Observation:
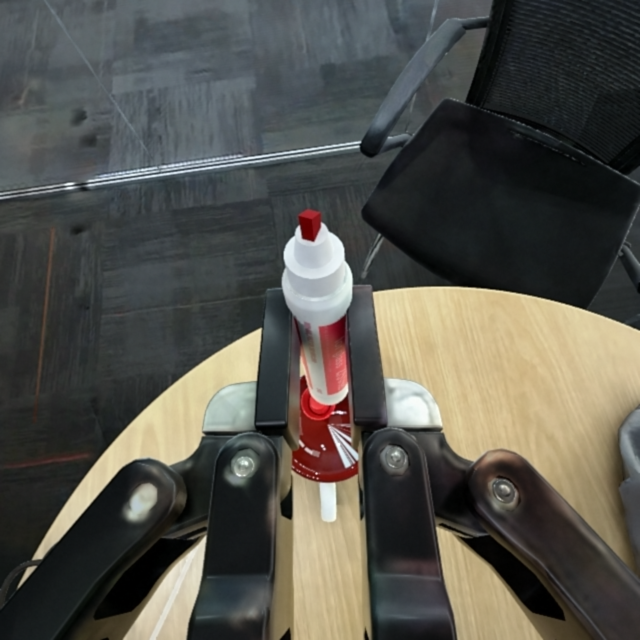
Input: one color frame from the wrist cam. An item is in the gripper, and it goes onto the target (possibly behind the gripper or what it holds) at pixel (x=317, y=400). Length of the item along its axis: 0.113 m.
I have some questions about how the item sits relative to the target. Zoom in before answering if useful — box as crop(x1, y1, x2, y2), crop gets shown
crop(280, 340, 380, 440)
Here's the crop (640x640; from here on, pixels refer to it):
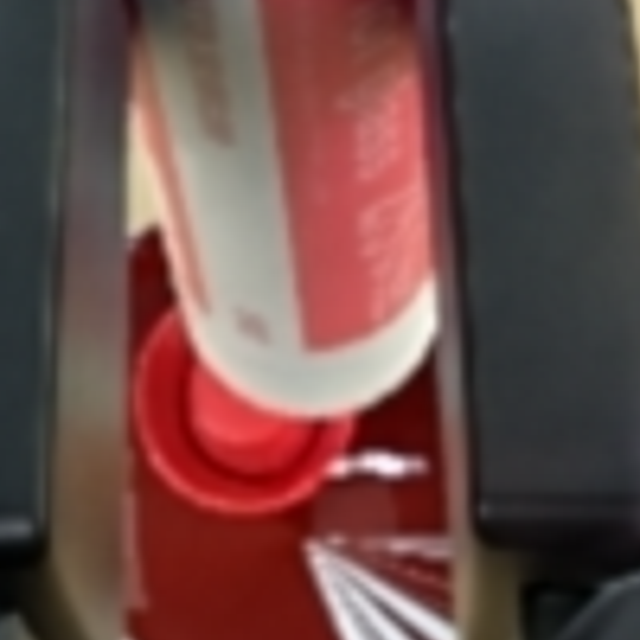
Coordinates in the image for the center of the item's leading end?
(312, 292)
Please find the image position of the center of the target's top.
(241, 390)
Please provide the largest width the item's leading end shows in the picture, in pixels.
254 px
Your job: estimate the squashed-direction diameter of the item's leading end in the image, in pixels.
246 px
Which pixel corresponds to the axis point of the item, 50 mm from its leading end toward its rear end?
(281, 23)
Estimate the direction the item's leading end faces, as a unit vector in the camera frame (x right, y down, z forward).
[0.05, 0.44, 0.90]
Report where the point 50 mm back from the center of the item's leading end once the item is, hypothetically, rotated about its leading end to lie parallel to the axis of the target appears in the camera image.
(288, 160)
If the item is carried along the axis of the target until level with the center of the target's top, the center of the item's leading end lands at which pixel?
(320, 337)
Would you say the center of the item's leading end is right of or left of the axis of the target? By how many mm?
right, 6.5 mm
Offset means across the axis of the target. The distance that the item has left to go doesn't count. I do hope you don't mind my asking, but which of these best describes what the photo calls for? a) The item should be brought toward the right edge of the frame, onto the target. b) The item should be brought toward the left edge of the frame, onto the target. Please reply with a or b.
b
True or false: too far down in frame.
False
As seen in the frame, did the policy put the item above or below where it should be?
Above
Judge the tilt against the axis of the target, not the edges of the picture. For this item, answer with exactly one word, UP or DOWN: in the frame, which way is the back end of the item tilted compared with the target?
UP
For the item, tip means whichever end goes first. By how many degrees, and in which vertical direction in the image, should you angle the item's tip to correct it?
8° up
